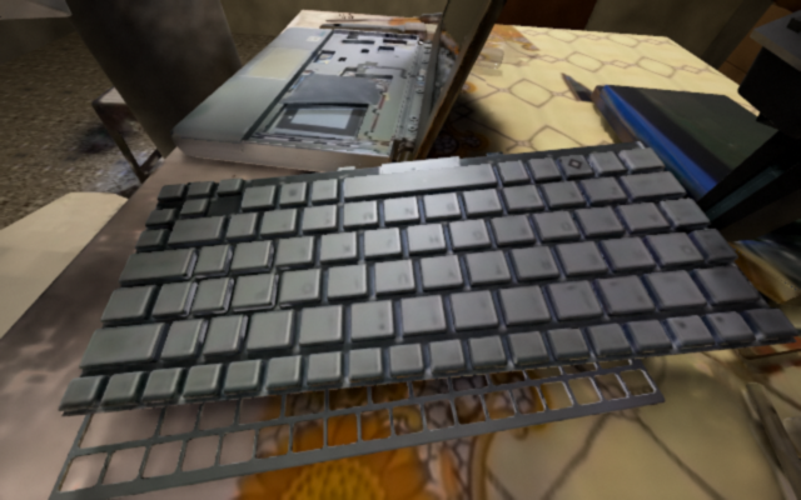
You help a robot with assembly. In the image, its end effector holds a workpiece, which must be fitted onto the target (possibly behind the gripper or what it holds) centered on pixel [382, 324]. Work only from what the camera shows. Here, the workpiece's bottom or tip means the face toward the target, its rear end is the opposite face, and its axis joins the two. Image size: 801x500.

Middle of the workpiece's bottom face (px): (413, 247)
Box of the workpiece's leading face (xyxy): [64, 139, 793, 417]
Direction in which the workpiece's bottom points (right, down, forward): [0.05, 0.52, 0.85]
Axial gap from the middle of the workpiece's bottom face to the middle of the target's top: 45.6 mm
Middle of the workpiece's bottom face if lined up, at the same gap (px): (382, 278)
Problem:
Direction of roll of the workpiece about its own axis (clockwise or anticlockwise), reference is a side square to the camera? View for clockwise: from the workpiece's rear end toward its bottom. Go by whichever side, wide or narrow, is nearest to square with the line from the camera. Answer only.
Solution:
Anticlockwise
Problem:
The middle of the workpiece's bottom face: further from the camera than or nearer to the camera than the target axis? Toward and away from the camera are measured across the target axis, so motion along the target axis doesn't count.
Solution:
Further
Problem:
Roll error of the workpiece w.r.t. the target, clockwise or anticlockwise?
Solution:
Clockwise
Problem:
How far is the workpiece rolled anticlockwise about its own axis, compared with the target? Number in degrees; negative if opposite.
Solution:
-3
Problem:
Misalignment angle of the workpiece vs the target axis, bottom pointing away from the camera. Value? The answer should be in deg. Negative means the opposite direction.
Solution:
7
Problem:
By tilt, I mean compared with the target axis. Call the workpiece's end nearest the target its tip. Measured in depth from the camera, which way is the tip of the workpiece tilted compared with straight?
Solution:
Away from the camera
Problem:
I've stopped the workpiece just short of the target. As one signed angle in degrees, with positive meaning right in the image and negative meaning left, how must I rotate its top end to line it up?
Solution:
5°
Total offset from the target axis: 21.4 mm
